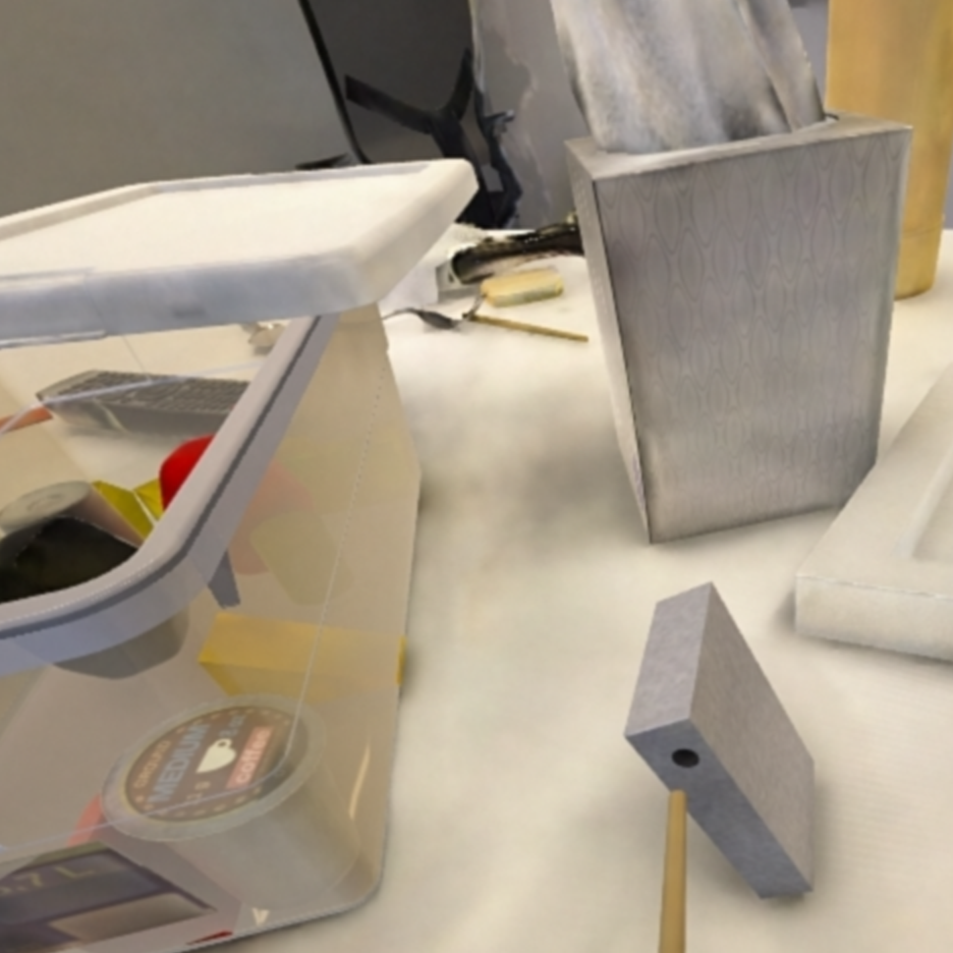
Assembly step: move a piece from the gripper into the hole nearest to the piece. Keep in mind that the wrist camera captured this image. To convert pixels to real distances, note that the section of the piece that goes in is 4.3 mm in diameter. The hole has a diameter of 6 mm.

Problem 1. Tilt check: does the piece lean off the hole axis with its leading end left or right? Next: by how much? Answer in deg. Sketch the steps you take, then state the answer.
Leading end at x=677, y=796
30 mm back along its center line: x=673, y=914
If it were straight, that would be at x=656, y=928
The difference has a component of 14.6 px right
At about 5.67 px/mm, that's 14.6 / 5.67 = 2.6 mm
Its rear end leans asin(2.6 / 30) = 5° that way, so its leading end points left
=> Left, 5°
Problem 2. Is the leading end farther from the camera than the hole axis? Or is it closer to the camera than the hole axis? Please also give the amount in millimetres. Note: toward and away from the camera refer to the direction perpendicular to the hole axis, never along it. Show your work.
Leading end at x=677, y=796, hole at x=685, y=758
Gap along the axis ≈ 7.7 mm
Pushed straight in, it lands at x=682, y=767
Its miss has a component of 10.0 px farther from the camera
Scale that way ≈ 3.0 px/mm
Offset = 10.0 / 3.0 = 3.3 mm
=> Farther, 3.3 mm
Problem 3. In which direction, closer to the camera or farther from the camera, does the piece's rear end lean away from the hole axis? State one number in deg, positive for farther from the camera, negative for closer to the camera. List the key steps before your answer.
If it were straight, the piece would be seen about 53° from end-on
It's seen about 43° from end-on
Its rear end leans 53 - 43 = 10° closer to the camera, so its leading end points farther from the camera
=> -10
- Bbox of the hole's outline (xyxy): [671, 748, 699, 767]
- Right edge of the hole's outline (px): x=699, y=760
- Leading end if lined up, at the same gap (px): x=680, y=786
